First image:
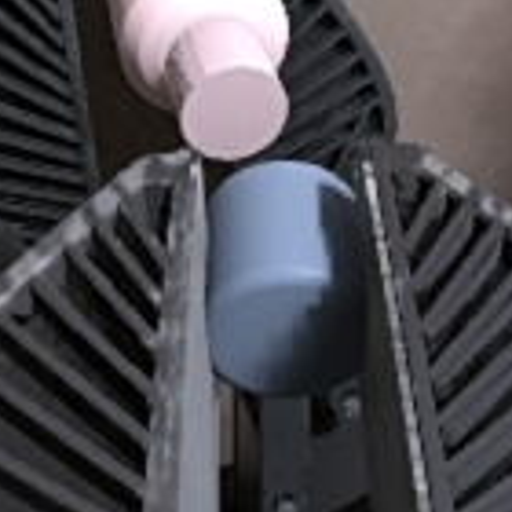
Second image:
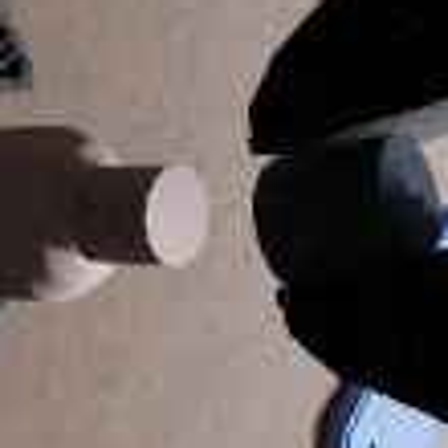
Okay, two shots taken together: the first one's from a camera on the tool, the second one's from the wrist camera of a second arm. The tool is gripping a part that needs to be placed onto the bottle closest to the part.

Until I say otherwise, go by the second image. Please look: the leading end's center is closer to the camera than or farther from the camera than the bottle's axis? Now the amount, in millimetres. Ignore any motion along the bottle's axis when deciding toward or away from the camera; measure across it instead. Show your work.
The second image: leading end at [289, 225], bottle at [178, 215]
The first image: leading end at [282, 223], bottle at [235, 114]
Let g be the gap along the axis, d the offset away from the second image's camera, and s the offset downward in the second image
s ≈ 1.0 mm
In the second image it looks 11.8 mm out along the axis: 0.79 g + 0.61 d = 11.8
In the first image it looks 10.9 mm out along the axis: 0.58 g - 0.78 d + 0.26 s = 10.9
Solving: g = 16.2 mm, d = -1.6 mm
Final answer: Closer, 1.6 mm
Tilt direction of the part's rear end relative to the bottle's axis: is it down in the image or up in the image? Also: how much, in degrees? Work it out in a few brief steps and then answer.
Leading end at [289, 225]
10 mm back along its center line: [369, 205]
If it were straight, that would be at [369, 227]
The difference has a component of 21.4 px up in the image
At about 9.6 px/mm, that's 21.4 / 9.6 = 2.2 mm
Its rear end leans asin(2.2 / 10) = 13° that way, so its leading end points down in the image
Final answer: Up, 13°
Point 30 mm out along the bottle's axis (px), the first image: [315, 318]
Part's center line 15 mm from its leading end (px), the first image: [288, 342]
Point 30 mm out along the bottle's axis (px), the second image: [409, 218]
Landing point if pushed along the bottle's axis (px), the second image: [168, 223]
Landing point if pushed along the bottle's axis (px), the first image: [243, 127]
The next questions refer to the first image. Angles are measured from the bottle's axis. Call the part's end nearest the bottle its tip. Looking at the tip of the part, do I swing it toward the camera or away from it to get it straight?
Toward
